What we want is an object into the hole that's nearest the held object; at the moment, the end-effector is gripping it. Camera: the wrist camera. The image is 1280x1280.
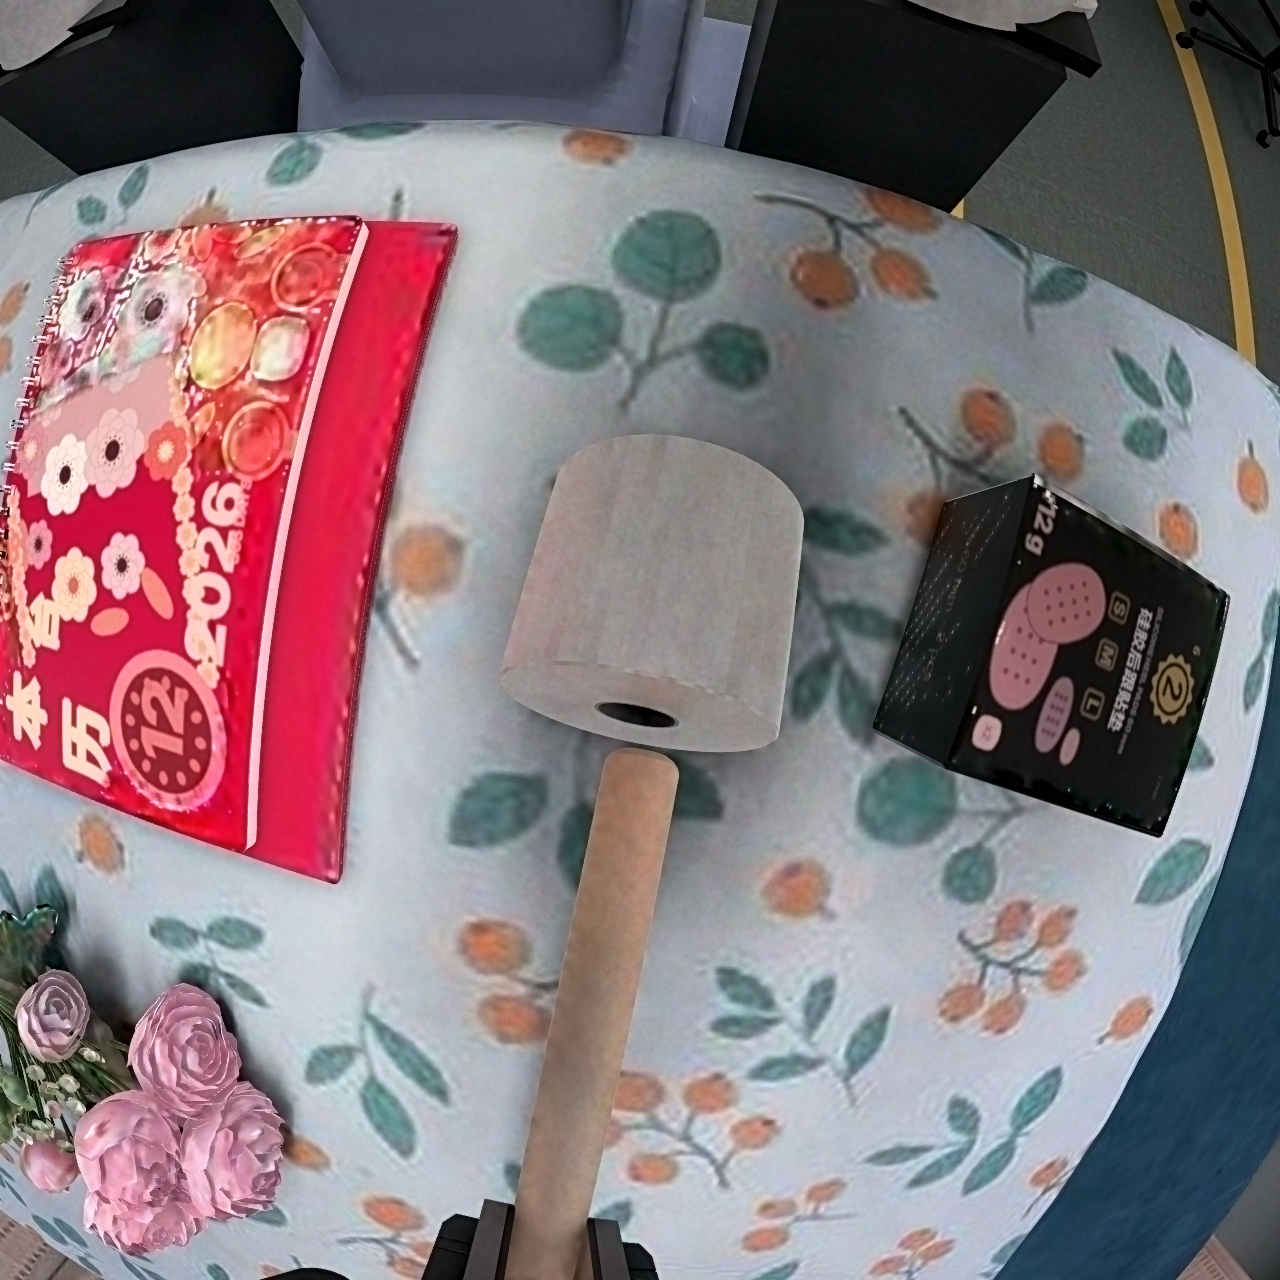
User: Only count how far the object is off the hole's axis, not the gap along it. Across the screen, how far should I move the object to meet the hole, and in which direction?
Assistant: 3.2 mm to the left
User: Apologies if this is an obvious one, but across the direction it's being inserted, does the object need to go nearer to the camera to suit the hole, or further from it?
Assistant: further
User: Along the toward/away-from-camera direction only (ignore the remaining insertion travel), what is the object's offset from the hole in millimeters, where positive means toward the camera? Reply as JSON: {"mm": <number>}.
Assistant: {"mm": 2.7}
